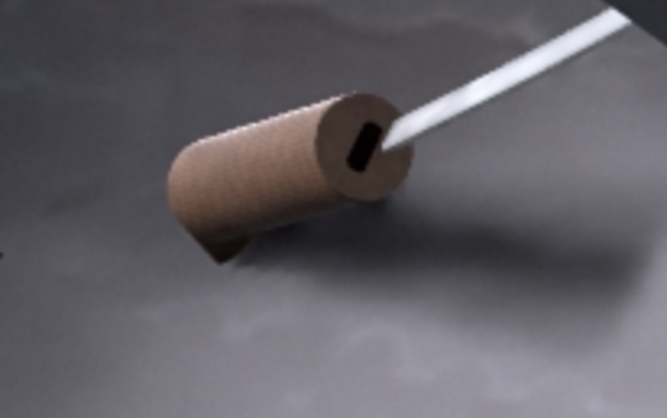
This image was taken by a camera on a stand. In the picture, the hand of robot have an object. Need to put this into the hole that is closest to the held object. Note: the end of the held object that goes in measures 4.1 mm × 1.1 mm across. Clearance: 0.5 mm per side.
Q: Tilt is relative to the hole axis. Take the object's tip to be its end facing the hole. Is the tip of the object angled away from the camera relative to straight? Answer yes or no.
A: yes

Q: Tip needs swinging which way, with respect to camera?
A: Toward the camera.

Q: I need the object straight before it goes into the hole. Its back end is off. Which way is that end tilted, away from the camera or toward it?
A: Toward the camera.

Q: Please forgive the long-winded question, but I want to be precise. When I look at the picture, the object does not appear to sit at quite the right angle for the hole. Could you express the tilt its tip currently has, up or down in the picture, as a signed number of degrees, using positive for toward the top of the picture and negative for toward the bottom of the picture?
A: -5°

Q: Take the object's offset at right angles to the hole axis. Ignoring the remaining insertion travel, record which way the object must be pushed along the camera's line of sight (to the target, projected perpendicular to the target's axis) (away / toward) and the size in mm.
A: Toward, 2 mm

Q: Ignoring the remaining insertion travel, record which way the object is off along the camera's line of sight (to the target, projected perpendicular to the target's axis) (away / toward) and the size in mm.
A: Away, 2 mm

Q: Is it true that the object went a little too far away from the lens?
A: Yes
